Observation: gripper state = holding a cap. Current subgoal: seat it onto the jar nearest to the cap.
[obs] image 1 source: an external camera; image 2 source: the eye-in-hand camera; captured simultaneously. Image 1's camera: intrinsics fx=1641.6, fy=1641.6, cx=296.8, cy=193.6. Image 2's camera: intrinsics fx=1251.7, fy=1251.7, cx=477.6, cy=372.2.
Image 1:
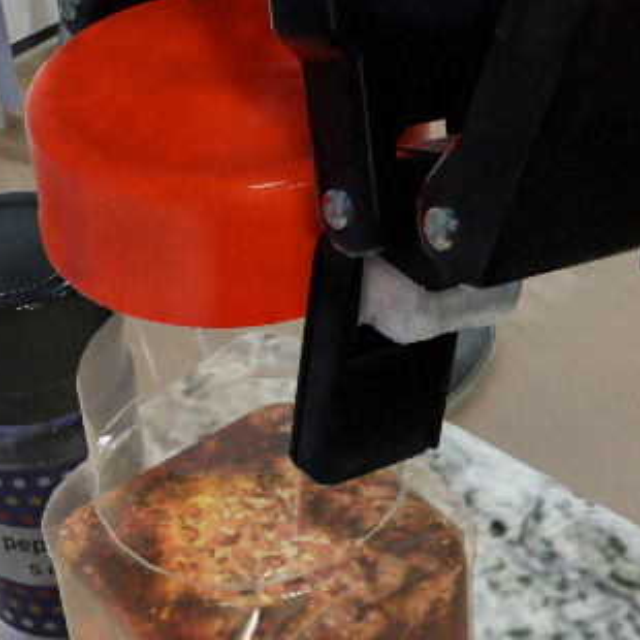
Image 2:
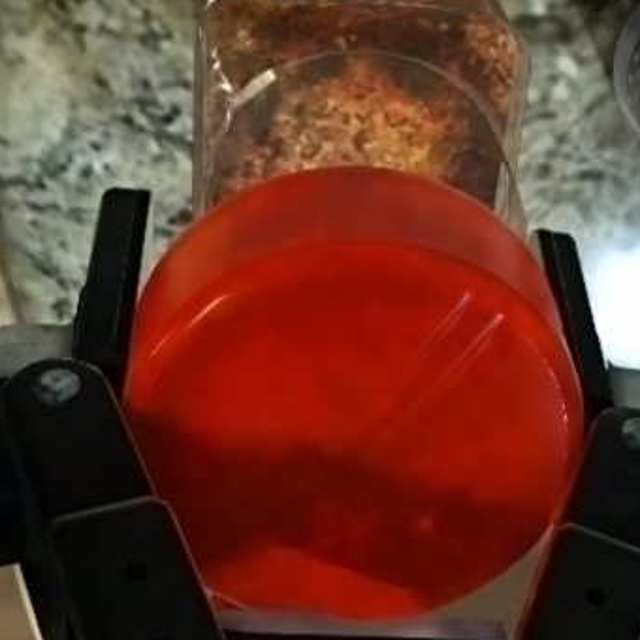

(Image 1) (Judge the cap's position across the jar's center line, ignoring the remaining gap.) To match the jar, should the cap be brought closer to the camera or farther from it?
Farther
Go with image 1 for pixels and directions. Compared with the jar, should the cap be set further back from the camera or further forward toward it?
Further back
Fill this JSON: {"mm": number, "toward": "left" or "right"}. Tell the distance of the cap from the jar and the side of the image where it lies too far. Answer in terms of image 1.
{"mm": 2.8, "toward": "right"}
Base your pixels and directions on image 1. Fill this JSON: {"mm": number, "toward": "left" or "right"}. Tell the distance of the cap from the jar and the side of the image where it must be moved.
{"mm": 2.8, "toward": "left"}
